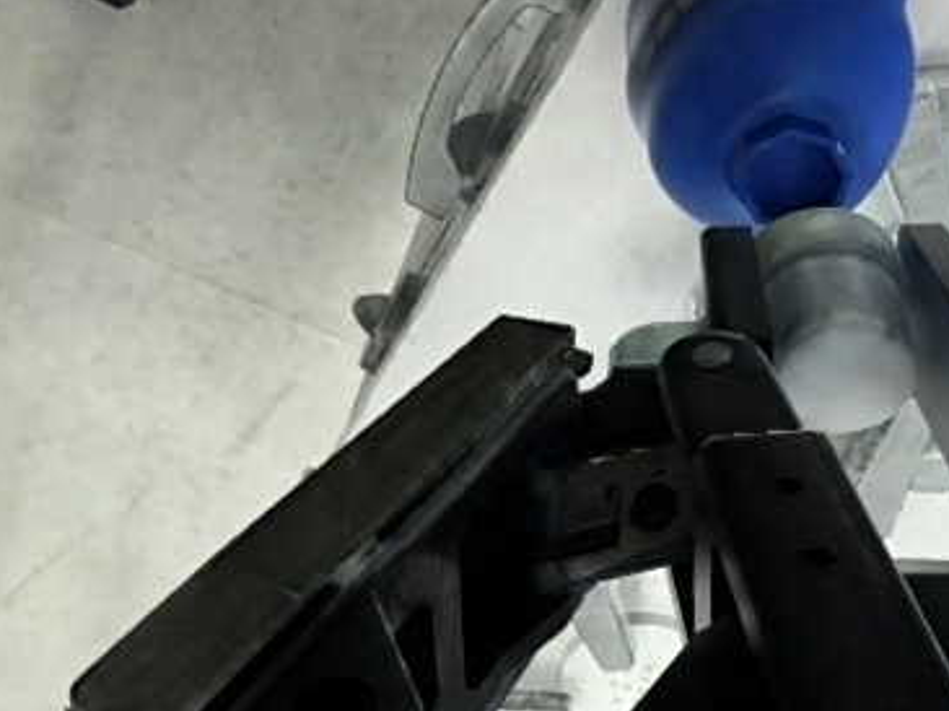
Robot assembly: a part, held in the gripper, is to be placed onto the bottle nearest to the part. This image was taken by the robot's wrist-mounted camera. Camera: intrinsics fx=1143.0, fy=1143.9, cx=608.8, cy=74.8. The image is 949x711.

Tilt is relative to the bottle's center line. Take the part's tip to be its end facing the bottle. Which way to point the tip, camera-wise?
Away from the camera.

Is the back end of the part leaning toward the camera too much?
No

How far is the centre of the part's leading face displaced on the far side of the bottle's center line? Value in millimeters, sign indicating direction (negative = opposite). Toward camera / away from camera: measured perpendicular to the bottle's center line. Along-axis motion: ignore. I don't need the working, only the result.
3.8

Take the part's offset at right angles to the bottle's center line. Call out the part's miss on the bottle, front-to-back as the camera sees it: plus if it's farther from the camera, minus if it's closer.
+3.8 mm

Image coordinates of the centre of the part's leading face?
[818, 274]

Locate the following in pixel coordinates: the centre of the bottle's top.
[794, 182]

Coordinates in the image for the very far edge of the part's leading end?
[835, 336]

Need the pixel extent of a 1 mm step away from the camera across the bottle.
5.3

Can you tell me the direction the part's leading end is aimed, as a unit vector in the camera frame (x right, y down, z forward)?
[0.00, -0.45, 0.90]

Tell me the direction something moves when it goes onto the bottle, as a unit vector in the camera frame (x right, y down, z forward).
[0.03, -0.37, 0.93]

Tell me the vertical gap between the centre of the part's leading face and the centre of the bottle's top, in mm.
22.7 mm

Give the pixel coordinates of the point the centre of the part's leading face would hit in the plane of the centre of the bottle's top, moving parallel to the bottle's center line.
[799, 202]

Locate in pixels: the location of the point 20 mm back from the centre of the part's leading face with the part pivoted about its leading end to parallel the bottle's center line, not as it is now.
[839, 353]
